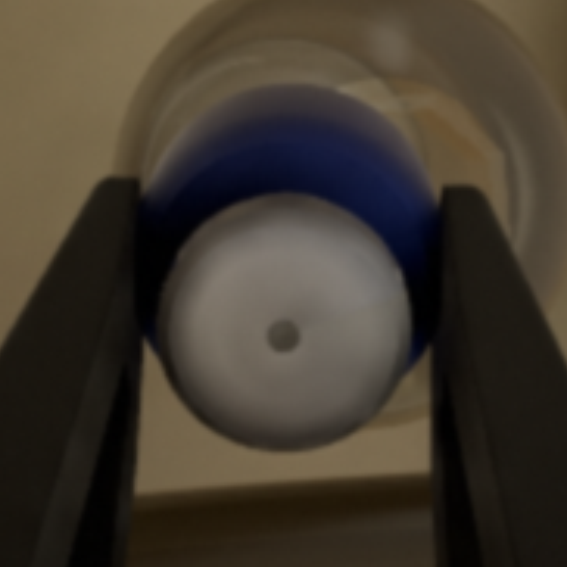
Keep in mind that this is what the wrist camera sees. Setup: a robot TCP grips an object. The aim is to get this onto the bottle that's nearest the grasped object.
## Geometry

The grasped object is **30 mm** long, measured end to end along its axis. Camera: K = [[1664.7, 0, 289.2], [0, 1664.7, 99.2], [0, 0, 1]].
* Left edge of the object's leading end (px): [143, 226]
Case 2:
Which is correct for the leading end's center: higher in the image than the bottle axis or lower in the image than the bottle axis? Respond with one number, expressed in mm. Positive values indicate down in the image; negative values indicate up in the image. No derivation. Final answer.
2
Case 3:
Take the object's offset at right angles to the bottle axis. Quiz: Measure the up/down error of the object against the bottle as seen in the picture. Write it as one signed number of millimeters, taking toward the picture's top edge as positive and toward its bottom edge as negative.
-2 mm
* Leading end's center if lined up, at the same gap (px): [406, 204]
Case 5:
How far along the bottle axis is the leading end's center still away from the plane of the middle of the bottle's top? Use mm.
Can't tell exactly from nearly end-on: about 0 to 14 mm. A side view would help.
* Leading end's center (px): [290, 228]
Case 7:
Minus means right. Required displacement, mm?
-10 mm
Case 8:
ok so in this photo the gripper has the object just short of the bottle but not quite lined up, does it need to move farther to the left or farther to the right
farther to the right
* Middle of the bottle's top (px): [401, 203]
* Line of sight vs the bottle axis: 7°
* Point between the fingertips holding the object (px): [290, 222]
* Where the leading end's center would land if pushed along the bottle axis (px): [288, 227]
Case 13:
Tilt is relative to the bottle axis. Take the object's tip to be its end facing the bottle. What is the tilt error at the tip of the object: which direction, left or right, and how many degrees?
Right, 5°
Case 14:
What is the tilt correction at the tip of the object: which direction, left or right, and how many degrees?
Left, 5°
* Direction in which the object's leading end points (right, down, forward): [0.02, -0.18, 0.98]
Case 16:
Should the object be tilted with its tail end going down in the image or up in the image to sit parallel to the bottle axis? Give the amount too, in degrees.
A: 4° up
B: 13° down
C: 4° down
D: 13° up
D
